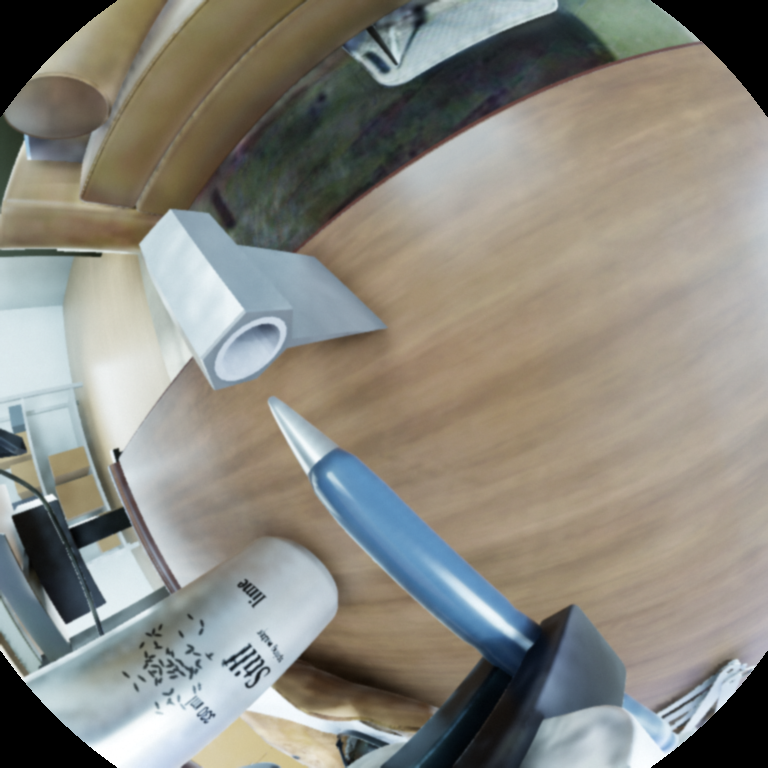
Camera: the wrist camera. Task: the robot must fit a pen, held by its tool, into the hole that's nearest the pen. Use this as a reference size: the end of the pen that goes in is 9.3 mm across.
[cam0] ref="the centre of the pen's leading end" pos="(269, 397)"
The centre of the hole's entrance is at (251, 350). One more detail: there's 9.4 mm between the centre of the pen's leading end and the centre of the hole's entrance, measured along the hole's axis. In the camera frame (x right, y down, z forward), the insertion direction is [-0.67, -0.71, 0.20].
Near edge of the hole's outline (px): (240, 334)
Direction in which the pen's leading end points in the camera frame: [-0.69, -0.68, 0.26]
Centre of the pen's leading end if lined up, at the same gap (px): (280, 387)
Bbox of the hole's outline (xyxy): [221, 323, 280, 375]
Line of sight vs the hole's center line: 59°
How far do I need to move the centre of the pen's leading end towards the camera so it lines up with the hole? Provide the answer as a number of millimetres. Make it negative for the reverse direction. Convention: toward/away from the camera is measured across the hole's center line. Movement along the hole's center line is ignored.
0.7
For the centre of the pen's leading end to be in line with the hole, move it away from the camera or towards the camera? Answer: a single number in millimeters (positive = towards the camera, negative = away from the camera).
0.7
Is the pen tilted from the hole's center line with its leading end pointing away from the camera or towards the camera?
Away
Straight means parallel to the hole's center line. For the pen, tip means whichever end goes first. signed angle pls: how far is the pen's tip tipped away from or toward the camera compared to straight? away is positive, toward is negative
+4°
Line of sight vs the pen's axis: 63°
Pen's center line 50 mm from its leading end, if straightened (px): (465, 609)
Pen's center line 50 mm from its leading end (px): (475, 611)
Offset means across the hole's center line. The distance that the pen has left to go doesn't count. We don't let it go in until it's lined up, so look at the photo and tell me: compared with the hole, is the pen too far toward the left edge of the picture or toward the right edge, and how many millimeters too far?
Toward the left edge, 2.6 mm
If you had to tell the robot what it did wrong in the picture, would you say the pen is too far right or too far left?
I'd say it's too far left.
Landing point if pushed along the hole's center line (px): (242, 360)
